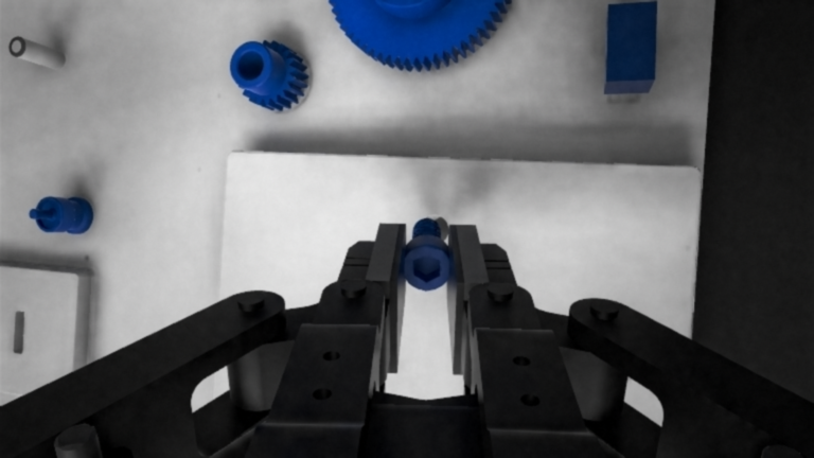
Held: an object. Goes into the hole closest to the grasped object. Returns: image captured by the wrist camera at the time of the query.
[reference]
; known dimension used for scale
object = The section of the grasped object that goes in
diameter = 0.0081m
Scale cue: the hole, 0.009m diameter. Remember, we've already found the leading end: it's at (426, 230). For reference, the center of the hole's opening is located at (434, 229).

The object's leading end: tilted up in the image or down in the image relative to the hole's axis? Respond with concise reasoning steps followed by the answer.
Leading end at (426, 230)
20 mm back along its center line: (426, 256)
If it were straight, that would be at (408, 230)
The difference has a component of 26.3 px down in the image
At about 3.77 px/mm, that's 26.3 / 3.77 = 7.0 mm
Its back end leans asin(7.0 / 20) = 20° that way, so its leading end points up in the image
So: up

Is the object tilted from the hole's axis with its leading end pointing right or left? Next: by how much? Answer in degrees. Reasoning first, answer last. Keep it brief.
Leading end at (426, 230)
20 mm back along its center line: (426, 256)
If it were straight, that would be at (408, 230)
The difference has a component of 16.6 px right
At about 3.65 px/mm, that's 16.6 / 3.65 = 4.5 mm
Its back end leans asin(4.5 / 20) = 13° that way, so its leading end points left
So: 13 degrees left

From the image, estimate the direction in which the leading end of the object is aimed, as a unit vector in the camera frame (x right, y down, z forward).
[0.03, -0.34, 0.94]

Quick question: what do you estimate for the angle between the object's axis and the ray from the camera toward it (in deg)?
20

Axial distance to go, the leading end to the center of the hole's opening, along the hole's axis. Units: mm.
Hard to tell from nearly end-on: about 0 to 20 mm. A look from the side would settle it.

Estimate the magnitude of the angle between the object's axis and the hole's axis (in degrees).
25
